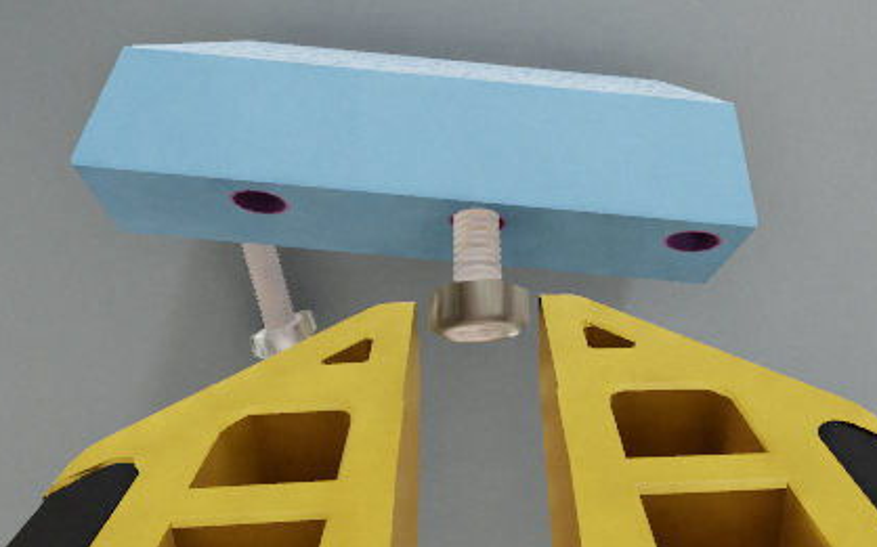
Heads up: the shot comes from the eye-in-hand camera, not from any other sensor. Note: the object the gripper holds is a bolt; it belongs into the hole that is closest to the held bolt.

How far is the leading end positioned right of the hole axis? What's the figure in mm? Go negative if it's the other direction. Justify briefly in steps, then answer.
Leading end at (476, 217), hole at (477, 222)
Gap along the axis ≈ 0.4 mm
Pushed straight in, it lands at (476, 214)
Its miss has a component of 1.6 px left
Scale that way ≈ 7.83 px/mm
Offset = 1.6 / 7.83 = 0.2 mm
=> -0.2
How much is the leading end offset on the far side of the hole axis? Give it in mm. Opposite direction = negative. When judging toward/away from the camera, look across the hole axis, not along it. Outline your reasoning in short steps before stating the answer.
Leading end at (476, 217), hole at (477, 222)
Gap along the axis ≈ 0.4 mm
Pushed straight in, it lands at (476, 214)
Its miss has a component of 7.6 px closer to the camera
Scale that way ≈ 3.12 px/mm
Offset = 7.6 / 3.12 = 2.4 mm
=> -2.4
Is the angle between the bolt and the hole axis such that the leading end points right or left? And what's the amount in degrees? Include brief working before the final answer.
Leading end at (476, 217)
10 mm back along its center line: (478, 303)
If it were straight, that would be at (470, 303)
The difference has a component of 8.0 px right
At about 8.56 px/mm, that's 8.0 / 8.56 = 0.9 mm
Its rear end leans asin(0.9 / 10) = 5° that way, so its leading end points left
=> left, 5°
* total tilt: 5°
